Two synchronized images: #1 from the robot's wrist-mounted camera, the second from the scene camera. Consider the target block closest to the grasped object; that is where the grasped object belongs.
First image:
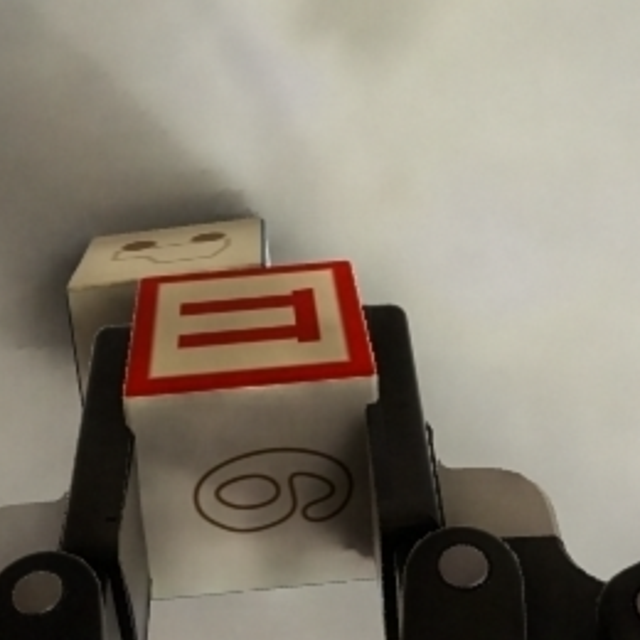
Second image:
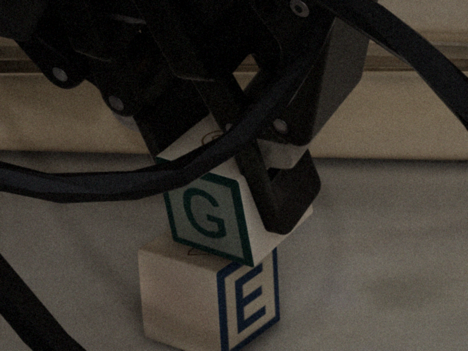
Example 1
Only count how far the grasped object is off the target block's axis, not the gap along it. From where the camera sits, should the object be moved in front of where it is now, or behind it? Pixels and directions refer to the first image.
behind
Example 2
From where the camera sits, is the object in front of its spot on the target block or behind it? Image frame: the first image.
in front
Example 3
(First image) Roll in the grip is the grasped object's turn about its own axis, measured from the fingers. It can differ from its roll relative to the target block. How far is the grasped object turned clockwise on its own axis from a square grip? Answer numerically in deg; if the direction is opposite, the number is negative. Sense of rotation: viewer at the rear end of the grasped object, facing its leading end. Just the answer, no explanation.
0
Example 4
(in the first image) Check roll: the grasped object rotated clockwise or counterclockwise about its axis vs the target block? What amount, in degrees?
3° clockwise
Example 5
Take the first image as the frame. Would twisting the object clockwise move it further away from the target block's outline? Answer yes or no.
Yes
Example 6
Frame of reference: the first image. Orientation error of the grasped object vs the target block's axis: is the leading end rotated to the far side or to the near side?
near side
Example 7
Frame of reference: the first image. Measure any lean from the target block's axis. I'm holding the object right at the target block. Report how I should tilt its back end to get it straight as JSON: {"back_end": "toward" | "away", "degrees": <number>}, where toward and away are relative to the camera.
{"back_end": "toward", "degrees": 11}
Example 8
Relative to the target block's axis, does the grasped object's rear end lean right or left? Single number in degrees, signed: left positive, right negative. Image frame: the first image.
-3
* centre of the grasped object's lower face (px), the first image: [253, 359]
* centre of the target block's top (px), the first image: [177, 372]
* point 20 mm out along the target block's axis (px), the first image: [167, 428]
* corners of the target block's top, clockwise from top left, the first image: [61, 287], [266, 262], [289, 455], [90, 480]
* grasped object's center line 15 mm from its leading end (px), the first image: [255, 419]
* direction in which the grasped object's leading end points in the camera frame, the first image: [-0.07, -0.31, 0.95]
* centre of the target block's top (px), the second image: [206, 240]
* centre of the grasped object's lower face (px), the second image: [243, 227]
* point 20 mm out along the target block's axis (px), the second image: [202, 178]
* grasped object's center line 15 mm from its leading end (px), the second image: [235, 185]
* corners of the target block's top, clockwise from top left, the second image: [134, 249], [196, 210], [278, 232], [217, 273]
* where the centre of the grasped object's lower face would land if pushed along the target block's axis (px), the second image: [244, 245]
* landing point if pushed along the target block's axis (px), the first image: [253, 345]
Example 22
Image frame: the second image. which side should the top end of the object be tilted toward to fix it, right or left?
right
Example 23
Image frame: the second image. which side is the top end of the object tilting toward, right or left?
left
